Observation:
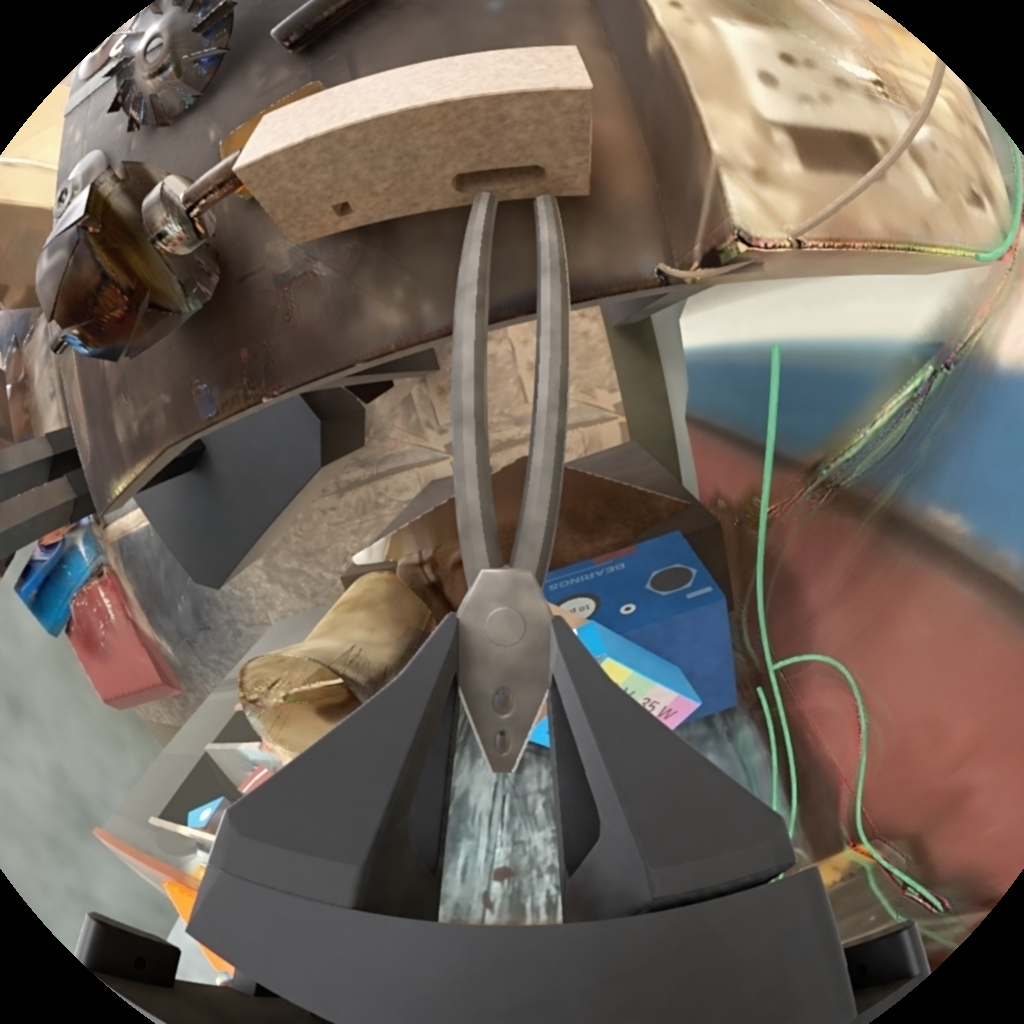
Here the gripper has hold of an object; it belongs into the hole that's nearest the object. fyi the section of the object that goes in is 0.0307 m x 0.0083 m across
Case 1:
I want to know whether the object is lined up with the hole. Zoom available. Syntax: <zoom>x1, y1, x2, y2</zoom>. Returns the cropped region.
<zoom>300, 110, 750, 560</zoom>
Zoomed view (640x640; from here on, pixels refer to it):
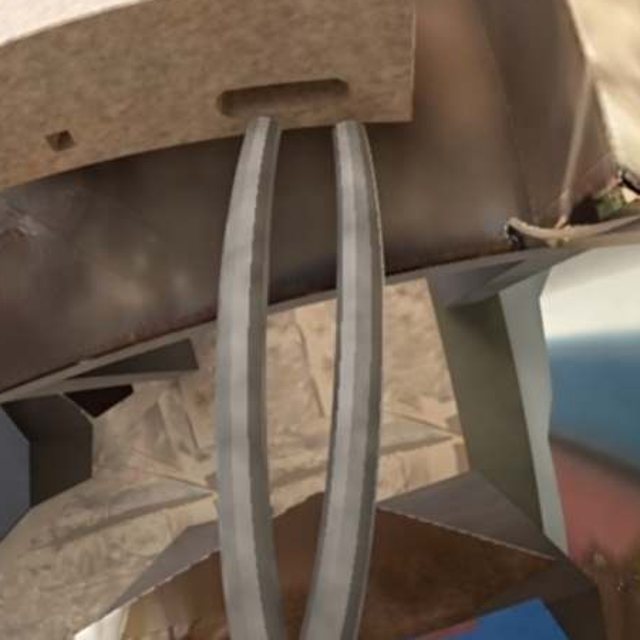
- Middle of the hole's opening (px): (283, 97)
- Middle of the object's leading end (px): (307, 126)
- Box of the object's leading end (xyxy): [248, 115, 365, 139]
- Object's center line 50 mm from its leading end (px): (300, 324)
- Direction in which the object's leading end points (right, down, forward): [0.03, -1.00, 0.01]
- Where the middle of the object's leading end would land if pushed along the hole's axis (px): (305, 96)

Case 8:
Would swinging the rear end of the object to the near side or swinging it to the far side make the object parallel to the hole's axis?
Near side

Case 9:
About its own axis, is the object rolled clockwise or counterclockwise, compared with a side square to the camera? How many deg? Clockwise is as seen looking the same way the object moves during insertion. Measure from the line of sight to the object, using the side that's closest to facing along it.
Clockwise, 1°

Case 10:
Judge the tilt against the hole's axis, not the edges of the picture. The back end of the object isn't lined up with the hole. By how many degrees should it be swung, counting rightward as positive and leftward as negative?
+4°

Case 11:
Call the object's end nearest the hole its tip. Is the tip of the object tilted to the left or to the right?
The tip is tilted to the right.

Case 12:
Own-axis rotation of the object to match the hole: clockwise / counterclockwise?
Counterclockwise

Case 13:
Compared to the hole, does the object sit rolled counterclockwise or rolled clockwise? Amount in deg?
Clockwise, 8°

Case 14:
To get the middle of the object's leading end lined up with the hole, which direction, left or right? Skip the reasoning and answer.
Left

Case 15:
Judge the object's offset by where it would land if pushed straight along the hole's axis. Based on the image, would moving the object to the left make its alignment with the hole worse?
No
